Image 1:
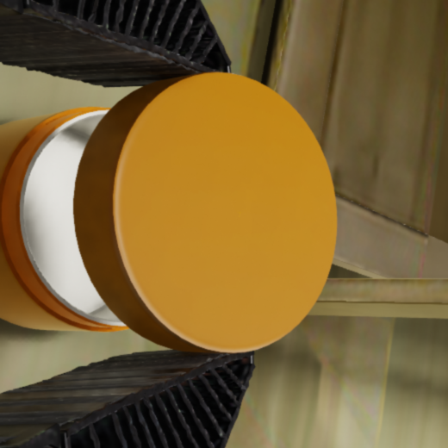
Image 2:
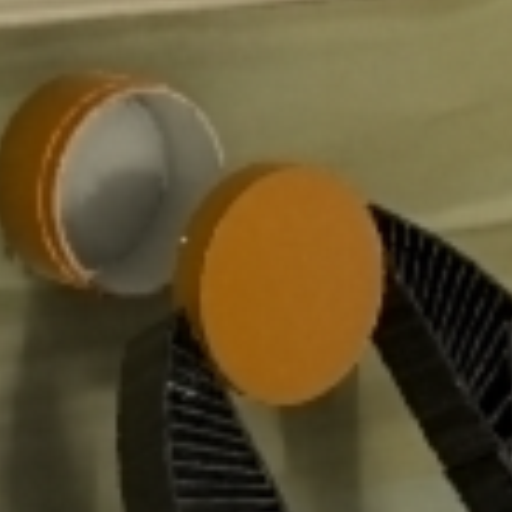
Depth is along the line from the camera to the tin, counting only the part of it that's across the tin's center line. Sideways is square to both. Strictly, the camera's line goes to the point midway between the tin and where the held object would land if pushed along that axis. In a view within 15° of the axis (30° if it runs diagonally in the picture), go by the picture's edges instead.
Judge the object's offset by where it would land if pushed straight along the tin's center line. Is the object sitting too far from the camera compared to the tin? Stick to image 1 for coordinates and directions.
No

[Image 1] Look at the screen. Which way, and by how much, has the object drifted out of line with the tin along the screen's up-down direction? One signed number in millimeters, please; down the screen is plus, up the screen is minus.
+0.7 mm

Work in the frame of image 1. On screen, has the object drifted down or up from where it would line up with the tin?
Down
